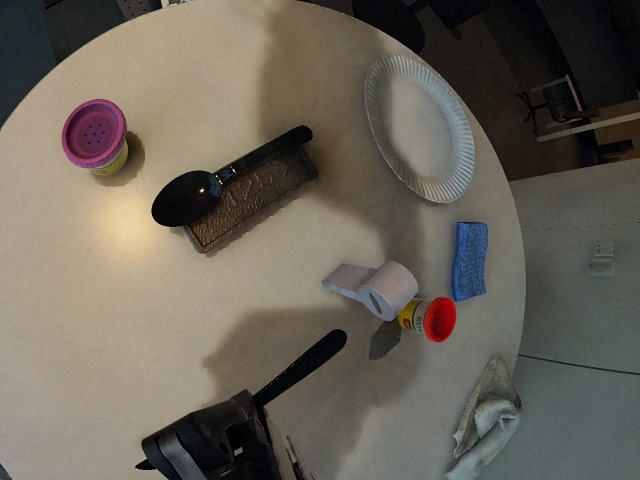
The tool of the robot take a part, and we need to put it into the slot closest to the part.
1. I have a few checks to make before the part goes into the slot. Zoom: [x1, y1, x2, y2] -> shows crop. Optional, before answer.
[250, 240, 420, 410]
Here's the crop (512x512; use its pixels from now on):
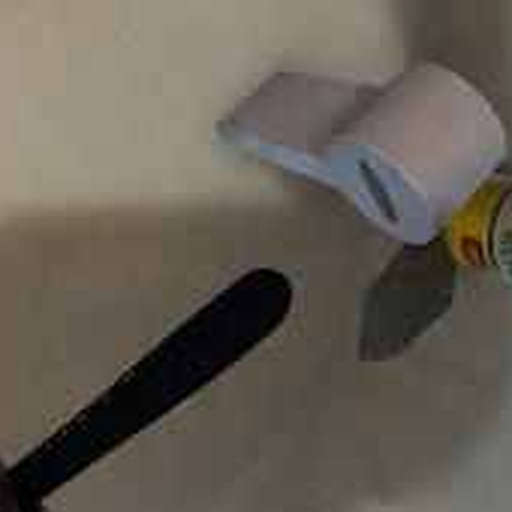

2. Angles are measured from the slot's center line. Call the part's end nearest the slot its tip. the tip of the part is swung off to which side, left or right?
right

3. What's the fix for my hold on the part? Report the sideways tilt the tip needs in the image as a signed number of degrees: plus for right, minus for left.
-4°

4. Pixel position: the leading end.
(287, 280)

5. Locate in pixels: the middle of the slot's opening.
(378, 192)

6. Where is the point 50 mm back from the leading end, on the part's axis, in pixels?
(125, 409)

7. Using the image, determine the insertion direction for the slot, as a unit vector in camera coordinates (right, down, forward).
[0.72, -0.57, 0.40]

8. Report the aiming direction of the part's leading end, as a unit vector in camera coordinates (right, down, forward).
[0.77, -0.52, 0.38]

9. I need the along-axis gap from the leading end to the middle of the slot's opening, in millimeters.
34.8 mm

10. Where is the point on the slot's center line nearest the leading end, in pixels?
(286, 284)

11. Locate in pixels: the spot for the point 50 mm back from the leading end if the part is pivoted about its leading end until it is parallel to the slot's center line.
(135, 421)

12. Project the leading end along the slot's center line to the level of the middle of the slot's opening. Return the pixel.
(381, 187)
